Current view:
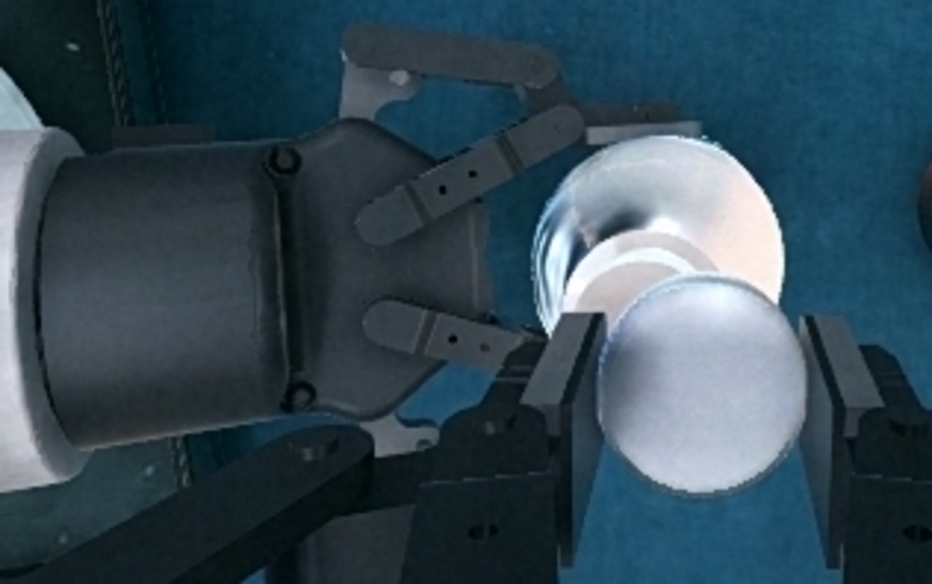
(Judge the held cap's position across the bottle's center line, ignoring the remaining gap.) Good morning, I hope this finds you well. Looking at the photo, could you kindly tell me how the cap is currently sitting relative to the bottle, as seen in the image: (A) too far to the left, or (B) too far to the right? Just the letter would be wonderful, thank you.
B
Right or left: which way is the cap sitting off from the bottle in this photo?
right
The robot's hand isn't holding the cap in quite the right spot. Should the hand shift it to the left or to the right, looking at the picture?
It should shift it to the left.
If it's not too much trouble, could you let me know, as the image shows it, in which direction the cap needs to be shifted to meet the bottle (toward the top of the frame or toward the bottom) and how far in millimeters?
Toward the top of the frame, 4.6 mm
